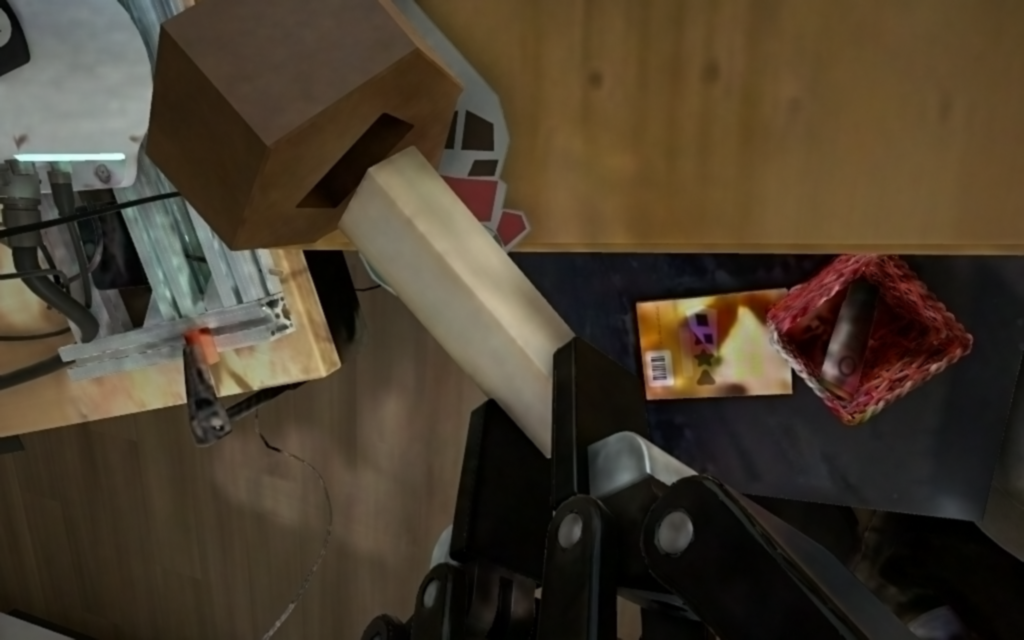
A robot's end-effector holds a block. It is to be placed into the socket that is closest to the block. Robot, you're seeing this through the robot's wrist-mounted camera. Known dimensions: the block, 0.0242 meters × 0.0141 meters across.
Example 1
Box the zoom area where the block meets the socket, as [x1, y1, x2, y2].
[230, 50, 650, 470]
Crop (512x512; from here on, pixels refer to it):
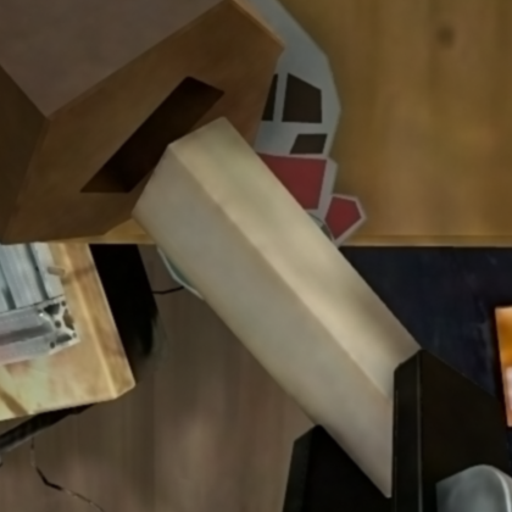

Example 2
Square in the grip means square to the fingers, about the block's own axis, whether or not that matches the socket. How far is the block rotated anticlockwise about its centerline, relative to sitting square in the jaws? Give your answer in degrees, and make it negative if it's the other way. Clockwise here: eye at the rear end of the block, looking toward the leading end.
17.8

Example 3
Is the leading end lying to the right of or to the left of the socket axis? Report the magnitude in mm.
left, 0.5 mm

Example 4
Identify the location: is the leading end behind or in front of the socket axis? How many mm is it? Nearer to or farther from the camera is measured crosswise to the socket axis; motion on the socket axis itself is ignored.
behind, 0.5 mm

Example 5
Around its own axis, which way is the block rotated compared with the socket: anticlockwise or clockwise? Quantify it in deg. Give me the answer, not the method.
anticlockwise, 36.5°

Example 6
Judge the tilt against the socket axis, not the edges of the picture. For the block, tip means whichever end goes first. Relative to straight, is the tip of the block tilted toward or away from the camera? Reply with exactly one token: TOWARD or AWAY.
TOWARD

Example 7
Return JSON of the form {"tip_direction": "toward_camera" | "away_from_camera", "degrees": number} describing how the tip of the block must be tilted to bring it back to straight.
{"tip_direction": "away_from_camera", "degrees": 3.0}

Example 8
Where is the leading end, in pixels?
[174, 166]

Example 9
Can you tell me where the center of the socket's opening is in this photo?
[155, 140]

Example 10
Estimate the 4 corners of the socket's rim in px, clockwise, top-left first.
[187, 75], [226, 92], [128, 193], [78, 192]

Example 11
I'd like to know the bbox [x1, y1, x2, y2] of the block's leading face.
[128, 113, 224, 215]

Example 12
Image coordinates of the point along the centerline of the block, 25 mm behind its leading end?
[263, 269]

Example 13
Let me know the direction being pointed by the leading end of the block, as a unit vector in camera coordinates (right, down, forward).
[-0.65, -0.76, -0.08]

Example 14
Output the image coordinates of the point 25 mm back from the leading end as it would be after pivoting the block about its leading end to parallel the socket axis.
[263, 269]

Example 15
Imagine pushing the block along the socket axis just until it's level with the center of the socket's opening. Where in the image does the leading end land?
[153, 142]
